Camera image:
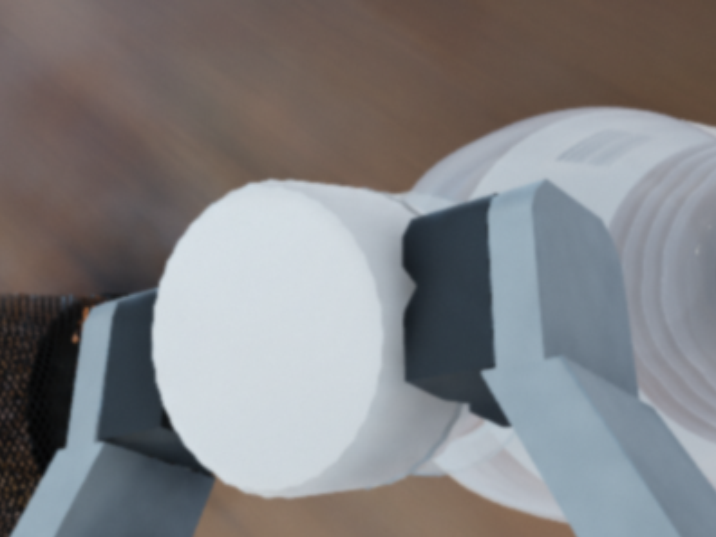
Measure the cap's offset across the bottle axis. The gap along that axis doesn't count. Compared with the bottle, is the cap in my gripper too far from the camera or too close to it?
It's too close to the camera.
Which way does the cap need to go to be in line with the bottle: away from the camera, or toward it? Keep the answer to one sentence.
It needs to go away from the camera.
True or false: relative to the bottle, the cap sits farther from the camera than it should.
False
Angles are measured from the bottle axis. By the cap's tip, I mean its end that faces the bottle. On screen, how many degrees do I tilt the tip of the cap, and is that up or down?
3°, up
